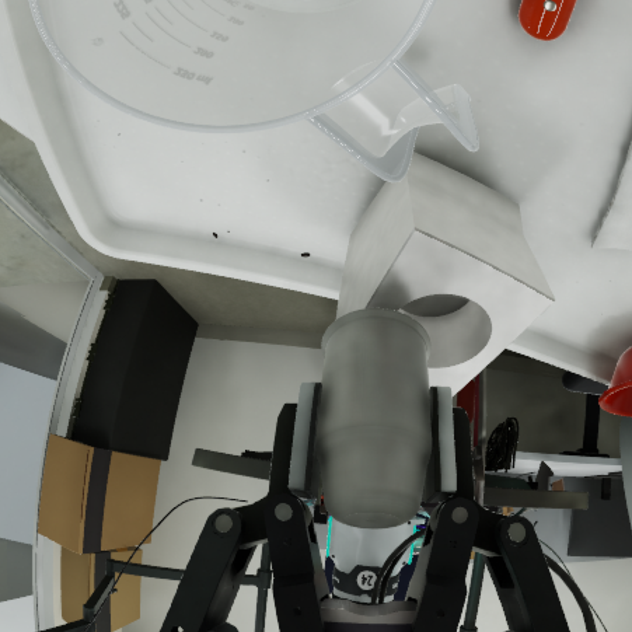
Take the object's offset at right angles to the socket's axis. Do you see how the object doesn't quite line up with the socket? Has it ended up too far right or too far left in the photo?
It's ended up too far left.
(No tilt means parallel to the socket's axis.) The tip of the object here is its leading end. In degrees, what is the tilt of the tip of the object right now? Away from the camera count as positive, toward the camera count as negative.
+2°
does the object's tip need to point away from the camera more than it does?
no
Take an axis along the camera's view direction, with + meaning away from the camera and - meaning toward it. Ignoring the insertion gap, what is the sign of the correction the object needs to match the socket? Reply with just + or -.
+
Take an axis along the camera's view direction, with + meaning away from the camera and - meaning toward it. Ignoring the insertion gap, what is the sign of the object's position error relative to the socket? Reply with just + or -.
-
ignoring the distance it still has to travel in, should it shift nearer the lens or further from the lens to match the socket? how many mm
further from the lens, 9.1 mm
